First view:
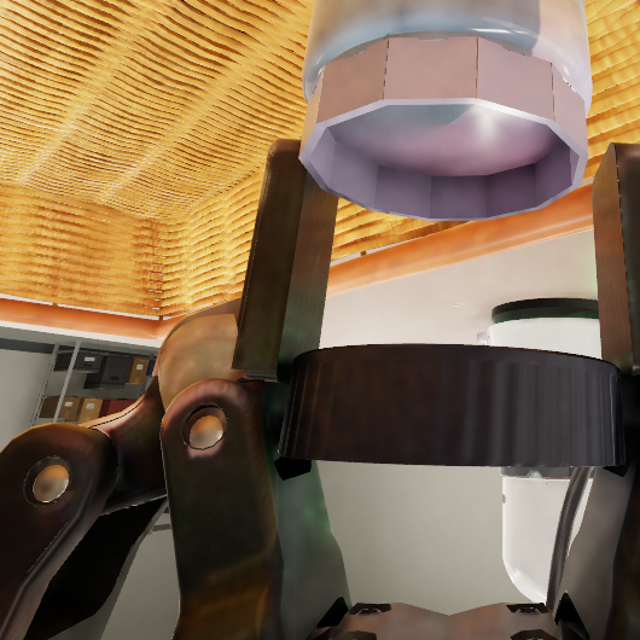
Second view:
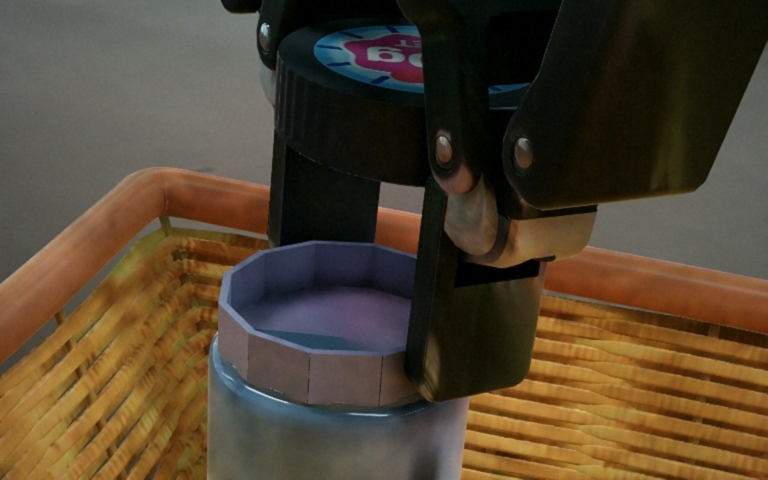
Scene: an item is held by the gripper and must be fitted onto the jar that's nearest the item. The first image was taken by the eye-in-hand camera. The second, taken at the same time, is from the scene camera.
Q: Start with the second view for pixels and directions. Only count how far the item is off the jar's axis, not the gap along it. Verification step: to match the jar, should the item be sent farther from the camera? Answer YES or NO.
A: NO
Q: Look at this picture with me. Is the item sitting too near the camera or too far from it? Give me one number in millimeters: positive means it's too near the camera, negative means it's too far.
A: -9.5 mm
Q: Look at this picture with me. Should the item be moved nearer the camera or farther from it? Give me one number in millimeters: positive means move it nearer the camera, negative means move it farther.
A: +9.5 mm
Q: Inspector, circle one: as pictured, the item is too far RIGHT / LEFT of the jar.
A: Right
